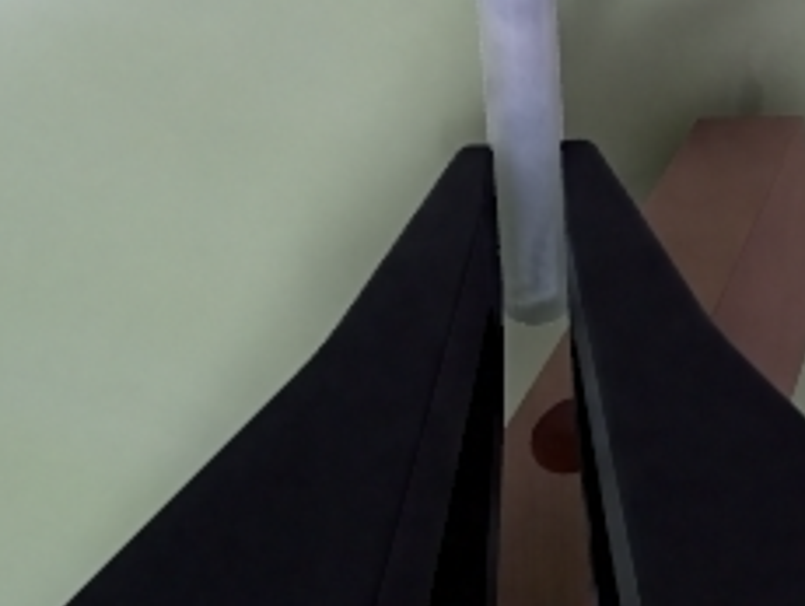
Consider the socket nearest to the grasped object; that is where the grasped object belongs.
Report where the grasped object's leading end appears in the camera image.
(537, 312)
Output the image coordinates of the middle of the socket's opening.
(575, 432)
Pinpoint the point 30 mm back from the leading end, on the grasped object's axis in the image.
(518, 36)
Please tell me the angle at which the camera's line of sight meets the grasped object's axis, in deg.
56 deg
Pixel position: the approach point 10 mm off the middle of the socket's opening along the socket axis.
(548, 367)
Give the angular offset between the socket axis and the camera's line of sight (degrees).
46 deg
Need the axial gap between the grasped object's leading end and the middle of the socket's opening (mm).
20.1 mm
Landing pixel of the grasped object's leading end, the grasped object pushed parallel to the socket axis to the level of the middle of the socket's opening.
(594, 453)
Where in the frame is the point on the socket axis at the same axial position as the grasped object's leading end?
(518, 295)
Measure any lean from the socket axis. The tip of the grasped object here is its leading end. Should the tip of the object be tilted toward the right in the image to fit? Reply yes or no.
yes
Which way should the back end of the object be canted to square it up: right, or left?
It should be canted left.
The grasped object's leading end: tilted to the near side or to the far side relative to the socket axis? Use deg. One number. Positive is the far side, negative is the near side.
-1
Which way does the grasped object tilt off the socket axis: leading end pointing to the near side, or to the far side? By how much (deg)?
near side, 1 deg
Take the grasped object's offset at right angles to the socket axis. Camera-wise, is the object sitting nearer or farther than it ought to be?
nearer
